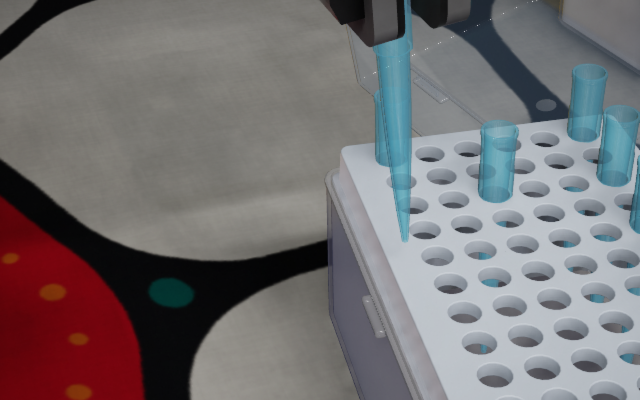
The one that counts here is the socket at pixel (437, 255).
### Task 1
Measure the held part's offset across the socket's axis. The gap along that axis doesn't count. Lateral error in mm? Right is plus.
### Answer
-7.7 mm

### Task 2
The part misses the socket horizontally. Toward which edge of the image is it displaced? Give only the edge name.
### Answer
left

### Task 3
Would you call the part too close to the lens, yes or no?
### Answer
Yes

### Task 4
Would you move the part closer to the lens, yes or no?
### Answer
No

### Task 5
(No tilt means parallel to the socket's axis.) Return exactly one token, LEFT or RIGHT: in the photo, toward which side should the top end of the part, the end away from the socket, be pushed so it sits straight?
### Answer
RIGHT

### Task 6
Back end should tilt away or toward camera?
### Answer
away
